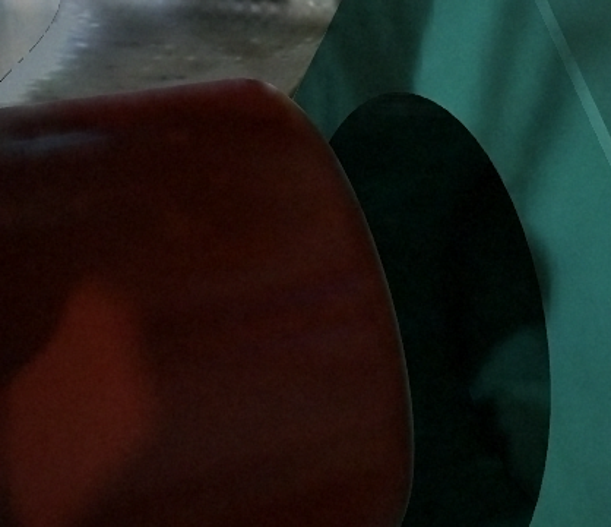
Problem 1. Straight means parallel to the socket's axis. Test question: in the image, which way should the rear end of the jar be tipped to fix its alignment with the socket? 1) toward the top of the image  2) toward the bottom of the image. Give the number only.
1

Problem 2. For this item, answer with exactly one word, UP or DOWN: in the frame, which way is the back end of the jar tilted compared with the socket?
DOWN

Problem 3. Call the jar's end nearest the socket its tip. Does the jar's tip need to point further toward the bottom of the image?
Yes

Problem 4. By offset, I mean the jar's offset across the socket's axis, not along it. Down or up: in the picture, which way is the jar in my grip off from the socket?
up

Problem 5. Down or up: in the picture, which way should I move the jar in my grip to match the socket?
down

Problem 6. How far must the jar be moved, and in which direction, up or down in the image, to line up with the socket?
5 mm down

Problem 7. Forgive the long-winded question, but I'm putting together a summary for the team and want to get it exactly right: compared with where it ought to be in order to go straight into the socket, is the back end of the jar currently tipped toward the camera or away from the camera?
Away

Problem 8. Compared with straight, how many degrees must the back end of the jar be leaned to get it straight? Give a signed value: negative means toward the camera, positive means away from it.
-6°

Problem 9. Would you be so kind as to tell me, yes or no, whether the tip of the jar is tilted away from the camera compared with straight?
No

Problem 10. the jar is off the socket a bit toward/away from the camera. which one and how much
away, 9 mm

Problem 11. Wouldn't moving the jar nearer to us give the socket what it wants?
Yes

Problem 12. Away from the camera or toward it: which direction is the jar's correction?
Toward the camera.
